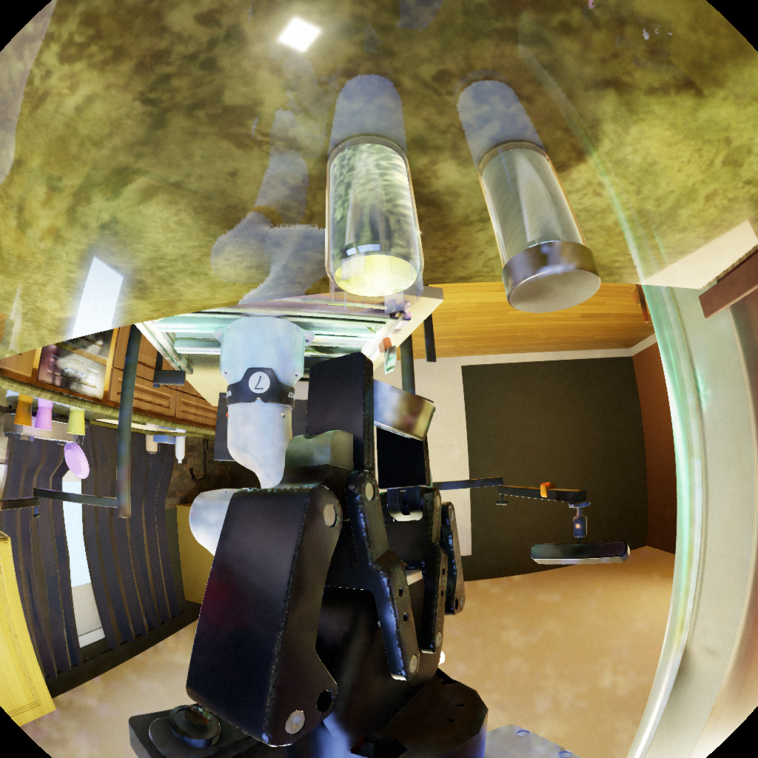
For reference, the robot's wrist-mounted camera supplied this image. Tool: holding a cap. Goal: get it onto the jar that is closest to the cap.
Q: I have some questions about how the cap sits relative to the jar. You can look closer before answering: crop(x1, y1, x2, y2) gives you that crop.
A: crop(260, 190, 480, 410)
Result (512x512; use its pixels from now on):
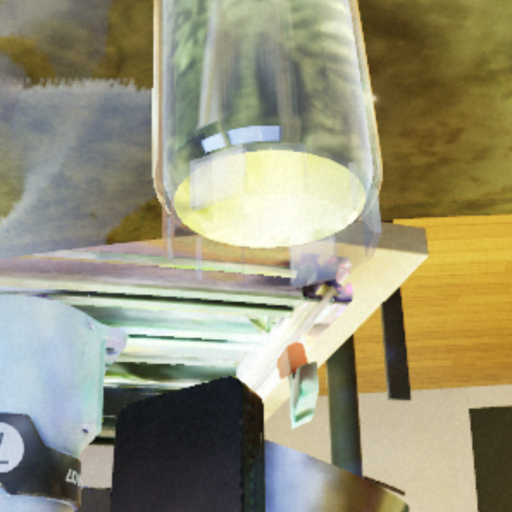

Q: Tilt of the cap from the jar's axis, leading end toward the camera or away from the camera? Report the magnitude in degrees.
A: Toward, 4 deg

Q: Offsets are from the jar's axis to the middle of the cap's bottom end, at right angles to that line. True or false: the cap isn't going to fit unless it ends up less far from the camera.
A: True

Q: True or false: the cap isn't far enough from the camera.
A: False

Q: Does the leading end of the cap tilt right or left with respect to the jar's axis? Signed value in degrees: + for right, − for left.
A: 22

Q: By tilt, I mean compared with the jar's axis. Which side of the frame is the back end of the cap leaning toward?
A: Left
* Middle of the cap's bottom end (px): (280, 465)
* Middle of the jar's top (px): (271, 245)
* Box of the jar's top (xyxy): [162, 190, 380, 289]
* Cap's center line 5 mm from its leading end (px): (270, 493)
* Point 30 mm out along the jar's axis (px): (277, 405)
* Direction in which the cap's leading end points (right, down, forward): [0.34, -0.93, 0.15]
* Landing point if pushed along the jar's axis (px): (272, 249)
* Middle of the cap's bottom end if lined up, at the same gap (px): (279, 463)
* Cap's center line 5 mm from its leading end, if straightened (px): (281, 495)
